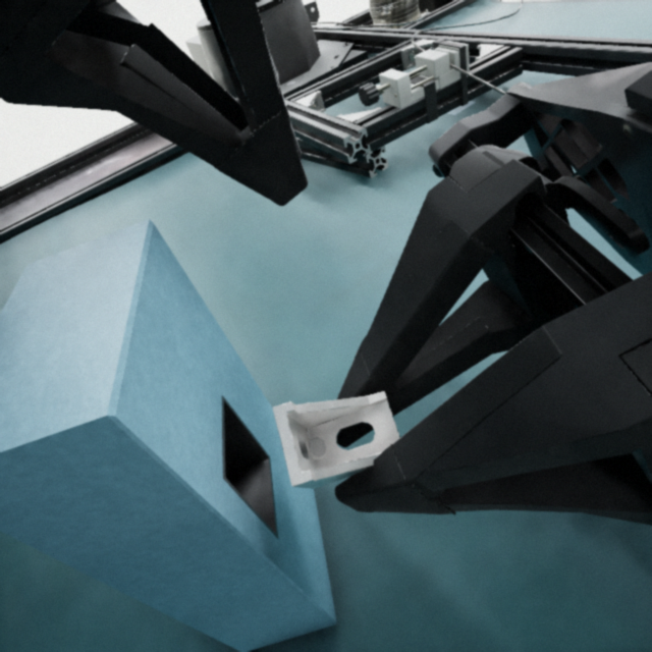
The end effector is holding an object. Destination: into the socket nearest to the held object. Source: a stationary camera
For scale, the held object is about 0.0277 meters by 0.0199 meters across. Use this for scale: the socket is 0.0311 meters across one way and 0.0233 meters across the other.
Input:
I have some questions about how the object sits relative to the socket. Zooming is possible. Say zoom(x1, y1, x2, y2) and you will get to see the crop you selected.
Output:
zoom(190, 340, 430, 580)
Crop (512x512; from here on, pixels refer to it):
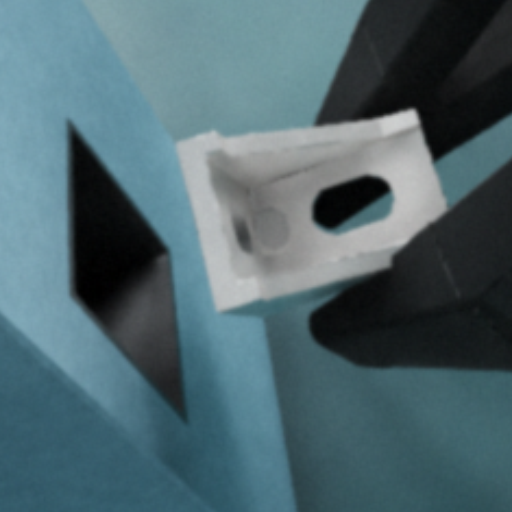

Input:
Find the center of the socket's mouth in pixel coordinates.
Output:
(128, 271)

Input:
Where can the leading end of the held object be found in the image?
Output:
(220, 235)

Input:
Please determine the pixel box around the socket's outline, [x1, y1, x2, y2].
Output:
[71, 124, 183, 413]

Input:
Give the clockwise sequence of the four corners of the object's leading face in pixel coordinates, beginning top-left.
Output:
(172, 138), (222, 172), (261, 318), (218, 319)

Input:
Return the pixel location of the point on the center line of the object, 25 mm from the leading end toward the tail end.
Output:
(417, 172)

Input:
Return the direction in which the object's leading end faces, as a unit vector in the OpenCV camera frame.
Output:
[-0.95, 0.31, 0.03]

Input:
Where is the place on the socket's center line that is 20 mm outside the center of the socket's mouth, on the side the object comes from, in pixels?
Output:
(283, 219)

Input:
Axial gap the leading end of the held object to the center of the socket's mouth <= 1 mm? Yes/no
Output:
no

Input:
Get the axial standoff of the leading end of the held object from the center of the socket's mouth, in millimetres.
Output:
12.1 mm

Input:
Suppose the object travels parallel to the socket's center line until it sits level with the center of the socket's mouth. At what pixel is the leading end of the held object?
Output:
(127, 266)

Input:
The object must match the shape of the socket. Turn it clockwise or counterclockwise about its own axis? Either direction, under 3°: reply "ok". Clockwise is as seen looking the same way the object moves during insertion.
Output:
clockwise

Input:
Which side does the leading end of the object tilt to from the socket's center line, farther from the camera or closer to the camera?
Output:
closer

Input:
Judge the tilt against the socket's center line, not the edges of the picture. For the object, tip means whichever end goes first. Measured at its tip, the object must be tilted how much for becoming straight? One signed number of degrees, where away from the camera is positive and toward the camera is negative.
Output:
+2°

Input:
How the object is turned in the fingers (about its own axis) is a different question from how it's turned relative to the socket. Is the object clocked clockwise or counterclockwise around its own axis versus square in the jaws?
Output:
counterclockwise
